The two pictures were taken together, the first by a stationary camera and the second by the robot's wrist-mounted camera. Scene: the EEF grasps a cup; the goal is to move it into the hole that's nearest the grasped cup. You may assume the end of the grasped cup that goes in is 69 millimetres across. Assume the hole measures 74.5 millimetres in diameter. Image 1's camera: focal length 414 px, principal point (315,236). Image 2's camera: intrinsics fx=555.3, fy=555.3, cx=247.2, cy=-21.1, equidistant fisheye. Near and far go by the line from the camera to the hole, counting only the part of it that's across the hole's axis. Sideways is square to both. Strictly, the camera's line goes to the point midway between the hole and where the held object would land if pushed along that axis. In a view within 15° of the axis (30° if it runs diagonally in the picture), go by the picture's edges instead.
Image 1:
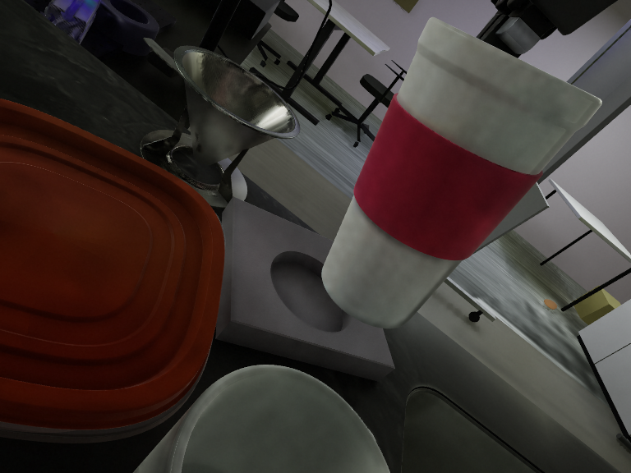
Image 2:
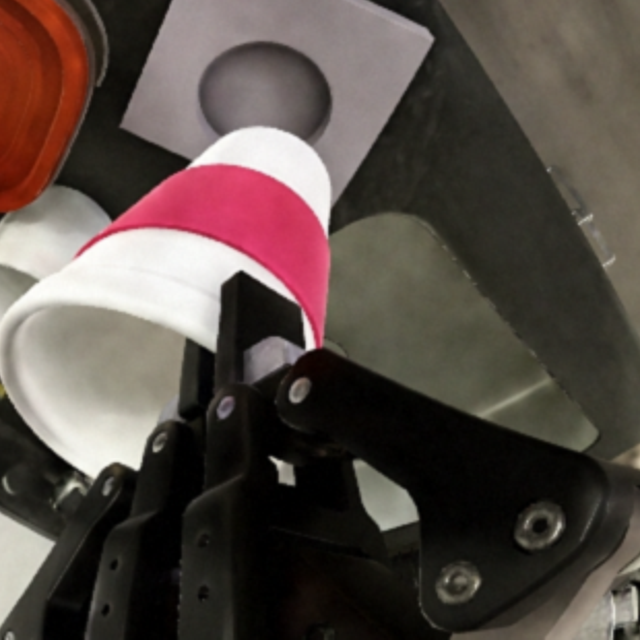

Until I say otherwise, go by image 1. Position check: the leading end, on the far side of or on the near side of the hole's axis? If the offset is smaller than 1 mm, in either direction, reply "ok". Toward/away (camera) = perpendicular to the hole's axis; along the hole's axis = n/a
near side
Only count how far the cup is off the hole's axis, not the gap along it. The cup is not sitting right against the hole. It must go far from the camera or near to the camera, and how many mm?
Far from the camera, by 9.4 mm.
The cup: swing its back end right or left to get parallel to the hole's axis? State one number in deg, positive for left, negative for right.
-12
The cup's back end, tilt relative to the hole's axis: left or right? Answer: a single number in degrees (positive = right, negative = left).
-12
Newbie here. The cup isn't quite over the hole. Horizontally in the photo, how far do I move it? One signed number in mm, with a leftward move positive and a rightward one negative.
+27.4 mm
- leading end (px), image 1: (366,290)
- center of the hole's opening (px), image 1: (313,289)
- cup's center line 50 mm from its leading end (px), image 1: (402,234)
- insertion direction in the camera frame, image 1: [-0.57, 0.66, 0.49]
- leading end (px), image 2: (264,188)
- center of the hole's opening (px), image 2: (262,106)
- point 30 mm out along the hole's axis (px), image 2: (259,132)
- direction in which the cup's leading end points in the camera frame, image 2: [0.24, -0.06, 0.97]
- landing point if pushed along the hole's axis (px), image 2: (267,151)
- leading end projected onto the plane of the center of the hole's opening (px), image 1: (334,321)
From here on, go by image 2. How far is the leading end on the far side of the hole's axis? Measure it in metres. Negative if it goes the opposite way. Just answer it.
0.0285
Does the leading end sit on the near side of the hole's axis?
no
